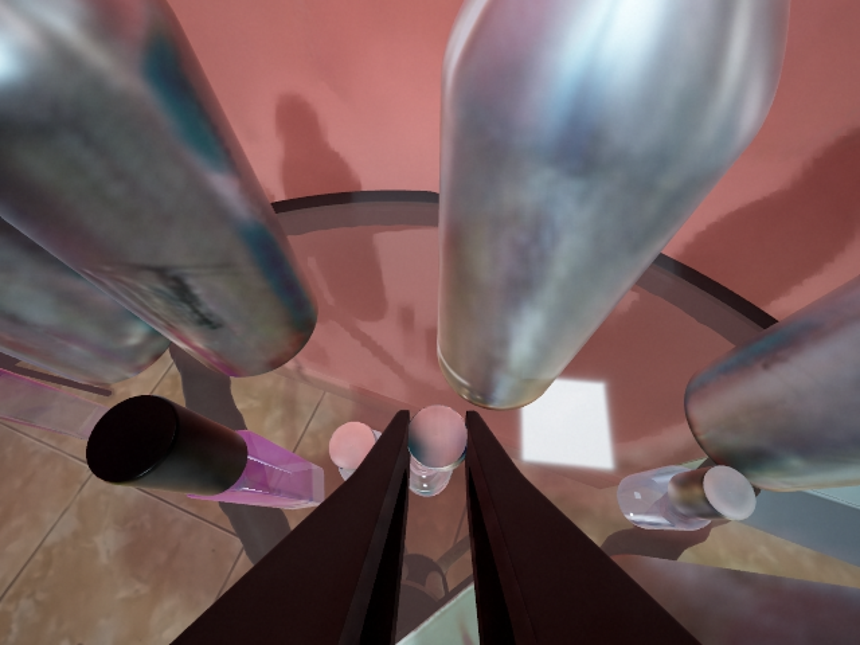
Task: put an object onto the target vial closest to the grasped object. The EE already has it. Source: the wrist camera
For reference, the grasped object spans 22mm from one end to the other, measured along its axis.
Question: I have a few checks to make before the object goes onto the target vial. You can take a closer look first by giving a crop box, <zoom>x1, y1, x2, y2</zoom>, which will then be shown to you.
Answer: <zoom>360, 360, 500, 500</zoom>
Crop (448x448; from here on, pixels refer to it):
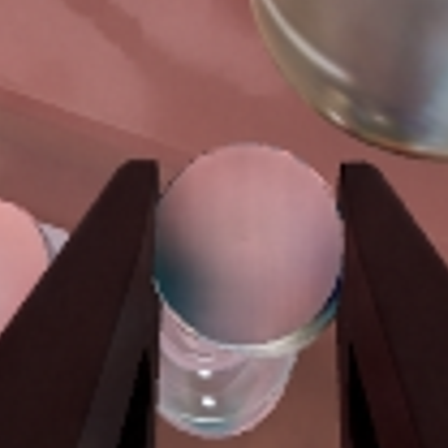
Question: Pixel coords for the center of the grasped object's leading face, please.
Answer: (265, 267)
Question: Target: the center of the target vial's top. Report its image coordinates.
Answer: (206, 302)
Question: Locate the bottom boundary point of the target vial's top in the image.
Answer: (206, 359)
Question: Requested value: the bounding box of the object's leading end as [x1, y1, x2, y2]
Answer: [183, 183, 349, 356]
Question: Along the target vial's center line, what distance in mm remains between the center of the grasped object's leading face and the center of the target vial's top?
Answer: Can't tell exactly from nearly end-on: about 13 to 29 mm. A side view would settle it.
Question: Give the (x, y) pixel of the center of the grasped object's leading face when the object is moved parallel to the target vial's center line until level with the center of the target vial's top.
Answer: (262, 302)
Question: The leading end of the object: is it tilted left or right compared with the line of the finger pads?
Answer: right
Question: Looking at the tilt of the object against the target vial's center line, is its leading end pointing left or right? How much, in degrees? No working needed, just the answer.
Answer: right, 6 degrees
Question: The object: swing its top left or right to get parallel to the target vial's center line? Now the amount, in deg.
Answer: right, 6 degrees
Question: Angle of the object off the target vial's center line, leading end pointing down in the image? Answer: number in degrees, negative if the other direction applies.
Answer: -5
